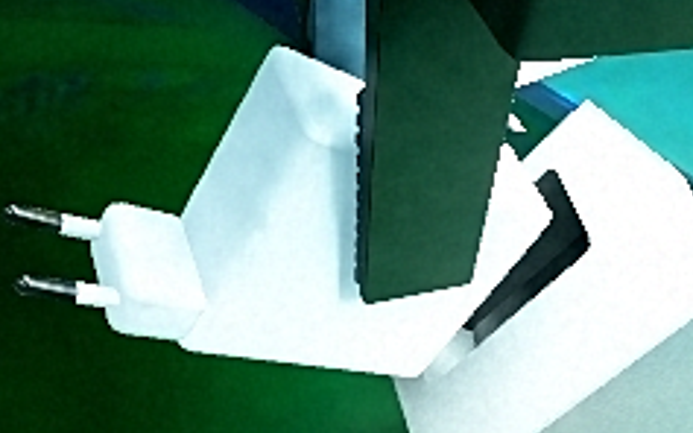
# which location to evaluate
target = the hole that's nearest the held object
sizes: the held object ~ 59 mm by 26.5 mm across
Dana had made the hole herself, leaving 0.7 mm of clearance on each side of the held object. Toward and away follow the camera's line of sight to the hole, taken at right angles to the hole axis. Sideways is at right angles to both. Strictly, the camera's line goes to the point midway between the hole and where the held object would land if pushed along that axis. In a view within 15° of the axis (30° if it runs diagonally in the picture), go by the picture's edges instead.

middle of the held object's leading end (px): [464, 268]
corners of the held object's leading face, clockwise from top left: [512, 146], [558, 218], [419, 379], [387, 308]
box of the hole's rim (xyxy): [401, 163, 594, 388]
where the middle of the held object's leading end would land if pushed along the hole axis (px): [487, 277]
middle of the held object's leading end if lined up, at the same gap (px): [465, 270]
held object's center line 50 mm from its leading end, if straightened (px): [291, 195]
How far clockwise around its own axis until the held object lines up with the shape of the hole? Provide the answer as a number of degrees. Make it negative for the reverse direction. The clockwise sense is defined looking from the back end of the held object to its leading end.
5
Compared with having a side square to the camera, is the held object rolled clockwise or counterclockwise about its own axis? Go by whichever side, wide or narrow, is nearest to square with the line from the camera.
clockwise
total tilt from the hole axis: 6°
